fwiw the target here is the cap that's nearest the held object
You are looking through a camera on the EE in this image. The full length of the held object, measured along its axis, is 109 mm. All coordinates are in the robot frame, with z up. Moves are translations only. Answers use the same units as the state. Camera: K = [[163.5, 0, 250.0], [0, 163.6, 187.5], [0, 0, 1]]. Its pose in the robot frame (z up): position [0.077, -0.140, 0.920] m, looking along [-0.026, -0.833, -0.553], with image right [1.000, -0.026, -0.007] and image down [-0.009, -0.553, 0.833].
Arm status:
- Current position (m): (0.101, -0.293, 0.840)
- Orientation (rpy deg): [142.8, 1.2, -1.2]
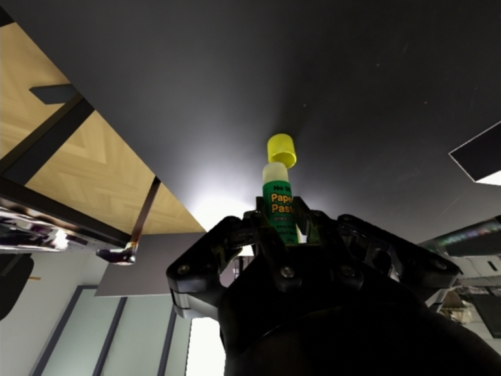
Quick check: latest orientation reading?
[142.8, 1.2, -1.2]
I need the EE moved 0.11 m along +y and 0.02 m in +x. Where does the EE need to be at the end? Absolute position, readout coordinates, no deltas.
(0.121, -0.183, 0.840)
